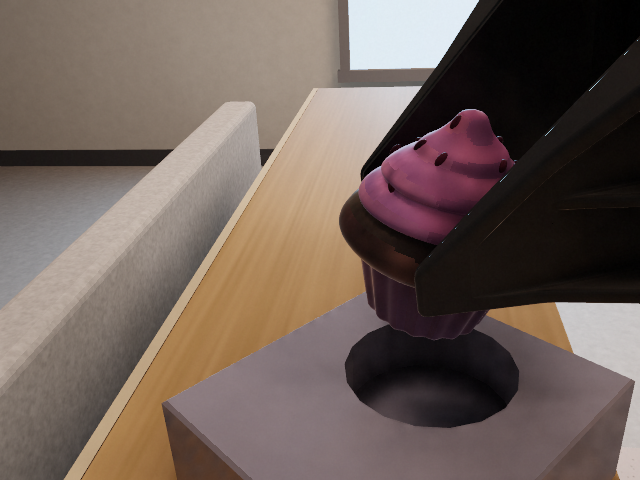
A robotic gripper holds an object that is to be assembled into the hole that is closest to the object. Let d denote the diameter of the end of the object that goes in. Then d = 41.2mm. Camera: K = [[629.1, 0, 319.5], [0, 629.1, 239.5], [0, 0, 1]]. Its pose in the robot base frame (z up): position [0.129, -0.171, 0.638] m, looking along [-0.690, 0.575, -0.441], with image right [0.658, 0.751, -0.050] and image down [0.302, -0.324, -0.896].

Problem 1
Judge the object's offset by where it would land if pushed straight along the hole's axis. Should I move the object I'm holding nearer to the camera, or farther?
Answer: I should move it nearer.

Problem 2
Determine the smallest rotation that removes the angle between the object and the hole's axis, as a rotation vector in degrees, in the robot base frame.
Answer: [5, -9, 0]

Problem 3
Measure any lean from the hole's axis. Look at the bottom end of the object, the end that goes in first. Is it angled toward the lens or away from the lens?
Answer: away

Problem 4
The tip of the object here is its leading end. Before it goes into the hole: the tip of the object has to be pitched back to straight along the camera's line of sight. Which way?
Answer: Toward the lens

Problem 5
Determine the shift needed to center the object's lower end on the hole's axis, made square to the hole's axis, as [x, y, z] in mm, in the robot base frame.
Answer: [8.6, -6.3, 0.0]

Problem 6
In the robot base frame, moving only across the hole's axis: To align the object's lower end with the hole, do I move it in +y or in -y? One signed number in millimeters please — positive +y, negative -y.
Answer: -6.3

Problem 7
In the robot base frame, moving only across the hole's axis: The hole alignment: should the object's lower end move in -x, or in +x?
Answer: +x

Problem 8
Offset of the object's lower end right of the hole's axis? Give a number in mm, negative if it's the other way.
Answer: -2.6

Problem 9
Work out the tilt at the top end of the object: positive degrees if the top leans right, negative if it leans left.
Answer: +10°

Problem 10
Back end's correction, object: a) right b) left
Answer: b

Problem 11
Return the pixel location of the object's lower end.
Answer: [422, 305]

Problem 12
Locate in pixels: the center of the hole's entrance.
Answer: [430, 367]

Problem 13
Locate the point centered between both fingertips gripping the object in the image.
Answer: [387, 234]

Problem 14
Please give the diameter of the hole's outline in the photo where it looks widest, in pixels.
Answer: 174 px

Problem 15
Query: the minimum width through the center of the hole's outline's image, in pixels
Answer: 107 px

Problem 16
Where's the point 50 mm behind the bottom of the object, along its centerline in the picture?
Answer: [463, 136]

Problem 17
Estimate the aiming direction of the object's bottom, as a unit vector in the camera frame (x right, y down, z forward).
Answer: [-0.12, 0.86, 0.50]

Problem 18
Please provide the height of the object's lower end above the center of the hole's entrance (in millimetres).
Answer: 13.0 mm

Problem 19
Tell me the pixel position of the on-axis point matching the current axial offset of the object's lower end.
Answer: [431, 327]

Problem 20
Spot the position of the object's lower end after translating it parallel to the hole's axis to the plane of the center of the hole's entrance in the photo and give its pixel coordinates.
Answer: [421, 344]

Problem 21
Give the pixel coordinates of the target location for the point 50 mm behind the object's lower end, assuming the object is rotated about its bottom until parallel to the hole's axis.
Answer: [426, 131]
